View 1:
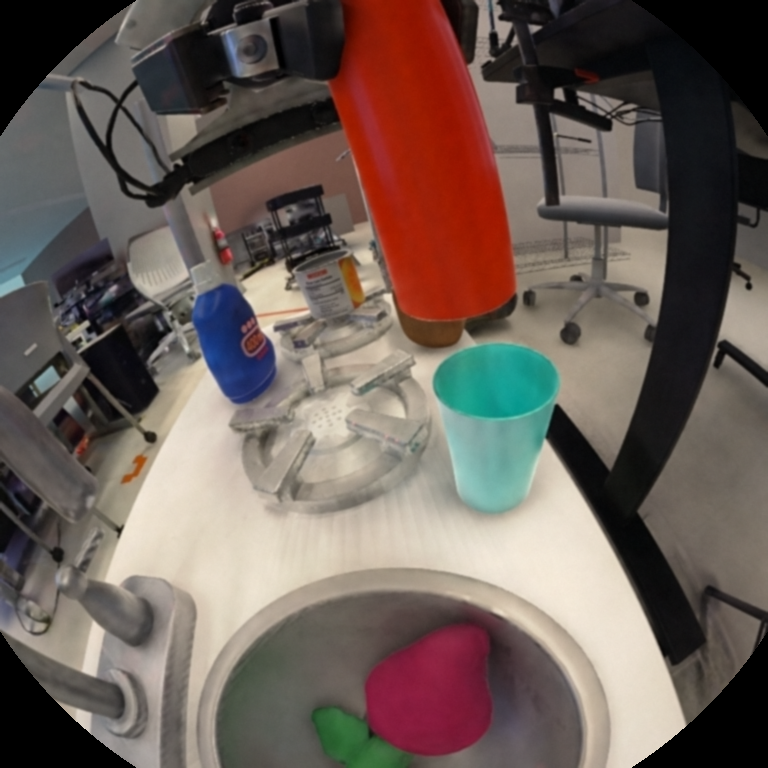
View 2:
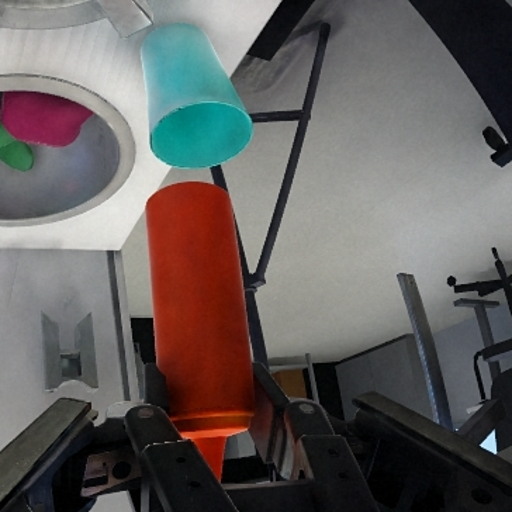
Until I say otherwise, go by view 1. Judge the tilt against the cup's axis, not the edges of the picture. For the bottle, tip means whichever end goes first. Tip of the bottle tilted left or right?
Right

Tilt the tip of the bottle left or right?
Left

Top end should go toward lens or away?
away

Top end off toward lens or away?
toward

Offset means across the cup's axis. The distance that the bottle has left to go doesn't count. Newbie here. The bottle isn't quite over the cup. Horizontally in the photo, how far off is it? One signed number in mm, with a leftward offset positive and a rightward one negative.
+10.8 mm

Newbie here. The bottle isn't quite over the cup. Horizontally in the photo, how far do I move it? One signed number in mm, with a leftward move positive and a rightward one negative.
-10.8 mm

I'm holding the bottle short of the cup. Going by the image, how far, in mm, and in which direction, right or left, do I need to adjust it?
10.8 mm, right

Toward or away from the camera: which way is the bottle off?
Toward the camera

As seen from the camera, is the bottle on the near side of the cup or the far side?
near

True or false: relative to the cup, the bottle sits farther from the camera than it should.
False
